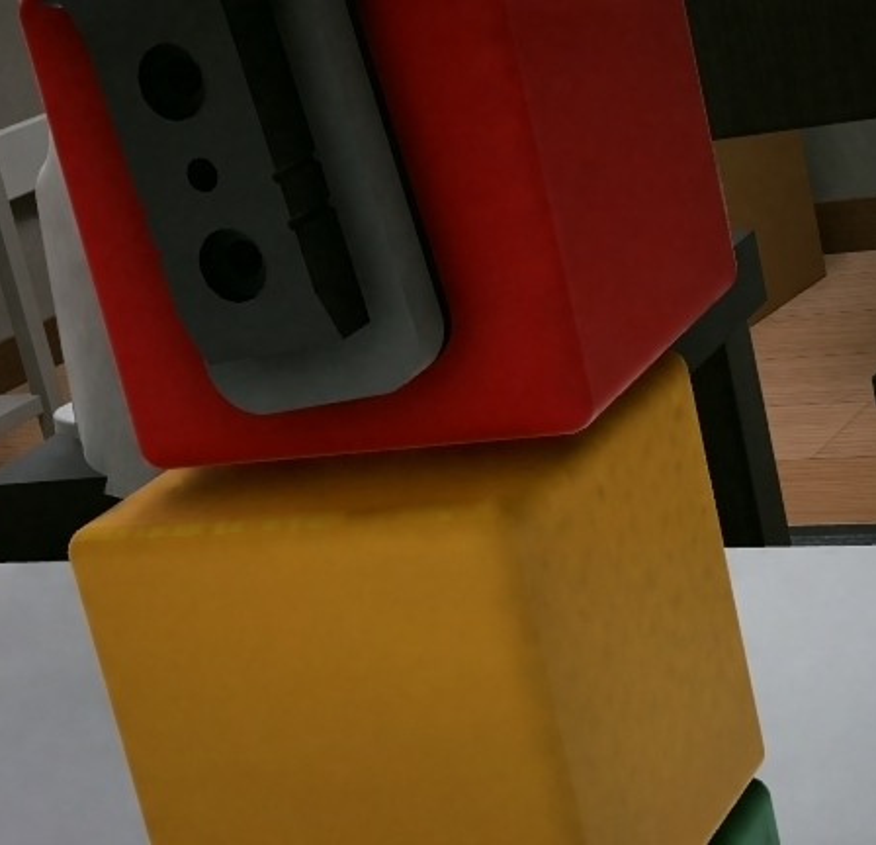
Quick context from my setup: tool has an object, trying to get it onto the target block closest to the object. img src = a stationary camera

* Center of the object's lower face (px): (453, 378)
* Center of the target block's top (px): (382, 435)
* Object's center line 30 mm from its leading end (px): (383, 85)
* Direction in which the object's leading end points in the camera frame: [0.23, 0.94, 0.26]
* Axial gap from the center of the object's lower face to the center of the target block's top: 2.2 mm
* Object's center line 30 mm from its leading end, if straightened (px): (385, 84)
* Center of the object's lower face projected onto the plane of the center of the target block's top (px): (458, 399)
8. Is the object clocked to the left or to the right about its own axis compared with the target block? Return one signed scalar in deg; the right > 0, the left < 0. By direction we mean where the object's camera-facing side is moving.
2
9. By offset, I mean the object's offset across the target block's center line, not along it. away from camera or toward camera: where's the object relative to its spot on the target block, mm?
away from camera, 6.6 mm
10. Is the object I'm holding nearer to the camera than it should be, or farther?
It's farther than it should be.
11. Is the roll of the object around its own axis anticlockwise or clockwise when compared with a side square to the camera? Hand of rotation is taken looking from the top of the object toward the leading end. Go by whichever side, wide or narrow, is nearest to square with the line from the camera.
Clockwise
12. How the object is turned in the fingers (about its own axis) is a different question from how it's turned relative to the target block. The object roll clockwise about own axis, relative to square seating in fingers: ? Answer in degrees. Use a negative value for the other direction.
-2
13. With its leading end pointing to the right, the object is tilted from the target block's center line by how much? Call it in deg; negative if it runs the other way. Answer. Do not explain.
0
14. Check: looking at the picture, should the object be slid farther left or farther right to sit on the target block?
Farther left
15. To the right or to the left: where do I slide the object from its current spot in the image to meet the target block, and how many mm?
To the left, 8.1 mm
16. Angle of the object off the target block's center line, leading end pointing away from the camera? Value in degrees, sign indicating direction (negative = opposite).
0
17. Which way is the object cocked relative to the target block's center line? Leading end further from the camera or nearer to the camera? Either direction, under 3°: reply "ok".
ok
